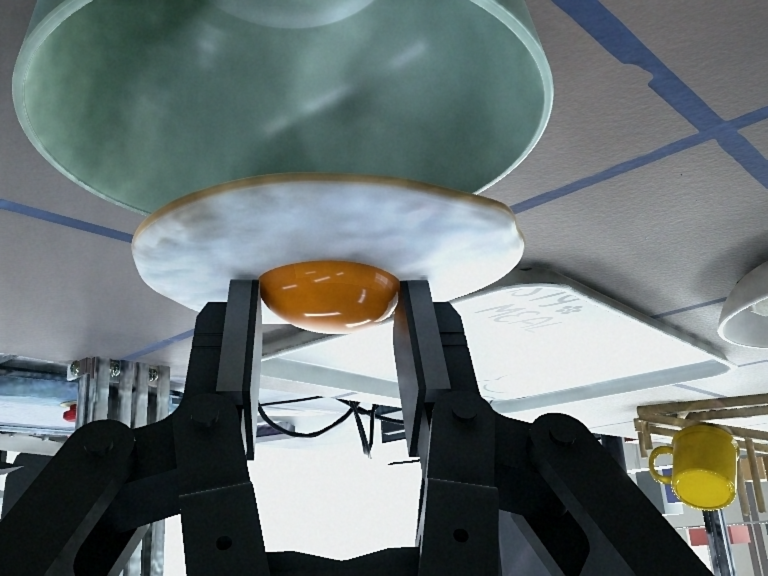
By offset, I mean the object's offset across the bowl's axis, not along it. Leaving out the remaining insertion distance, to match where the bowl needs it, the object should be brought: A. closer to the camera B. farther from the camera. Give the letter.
A
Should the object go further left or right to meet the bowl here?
left
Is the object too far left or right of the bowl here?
right
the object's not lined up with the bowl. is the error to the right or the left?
to the right
